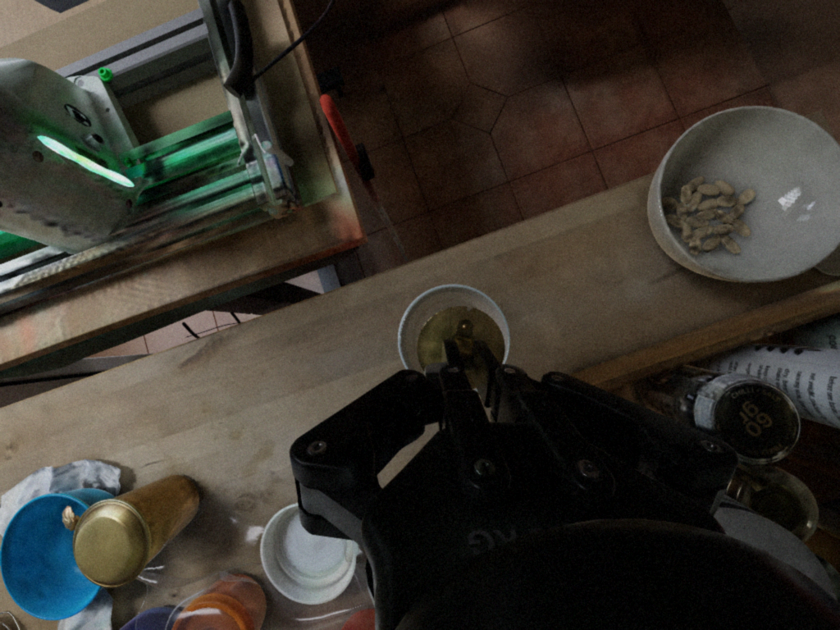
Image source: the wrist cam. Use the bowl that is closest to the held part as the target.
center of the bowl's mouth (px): [453, 340]
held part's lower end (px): [460, 348]
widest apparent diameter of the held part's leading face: 88 px
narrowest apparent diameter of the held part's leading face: 83 px
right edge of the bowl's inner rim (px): [508, 340]
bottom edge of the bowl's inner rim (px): [453, 394]
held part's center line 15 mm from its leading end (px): [461, 355]

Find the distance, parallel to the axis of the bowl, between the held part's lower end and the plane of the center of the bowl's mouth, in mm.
Can't tell exactly from nearly end-on: about 12 to 36 mm. A side view would settle it.
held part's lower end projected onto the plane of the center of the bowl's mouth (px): [458, 346]

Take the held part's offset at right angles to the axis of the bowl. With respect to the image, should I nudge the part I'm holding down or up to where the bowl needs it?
up

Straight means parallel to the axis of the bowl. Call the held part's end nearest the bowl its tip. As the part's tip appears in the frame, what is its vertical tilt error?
Tip tilted up

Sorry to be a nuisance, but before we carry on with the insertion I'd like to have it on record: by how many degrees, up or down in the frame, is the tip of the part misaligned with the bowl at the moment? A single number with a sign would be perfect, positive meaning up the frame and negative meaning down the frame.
+12°
